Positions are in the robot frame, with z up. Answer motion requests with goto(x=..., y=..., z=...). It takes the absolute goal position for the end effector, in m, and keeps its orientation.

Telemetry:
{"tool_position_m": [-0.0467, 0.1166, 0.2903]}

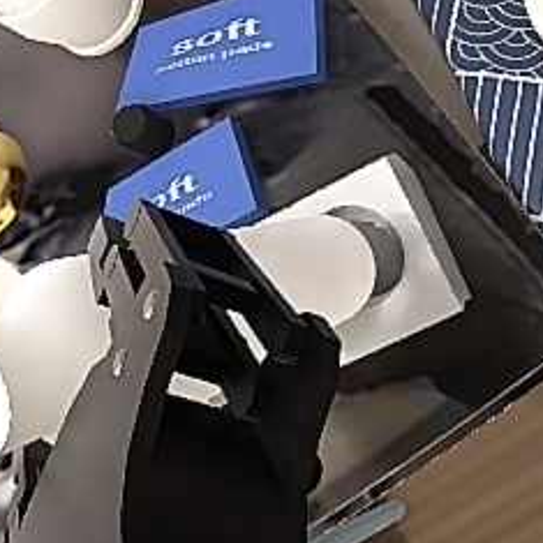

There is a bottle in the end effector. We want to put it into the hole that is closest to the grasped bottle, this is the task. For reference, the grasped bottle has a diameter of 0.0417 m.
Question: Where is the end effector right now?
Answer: [-0.0467, 0.1166, 0.2903]

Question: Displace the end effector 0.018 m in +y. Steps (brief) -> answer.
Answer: Now at [-0.0467, 0.1166, 0.2903]
Move by [0.0000, 0.0180, 0.0000]
x: -0.0467 + 0.0000 = -0.0467
y: 0.1166 + 0.0180 = 0.1346
z: 0.2903 + 0.0000 = 0.2903
Answer: goto(x=-0.0467, y=0.1346, z=0.2903)
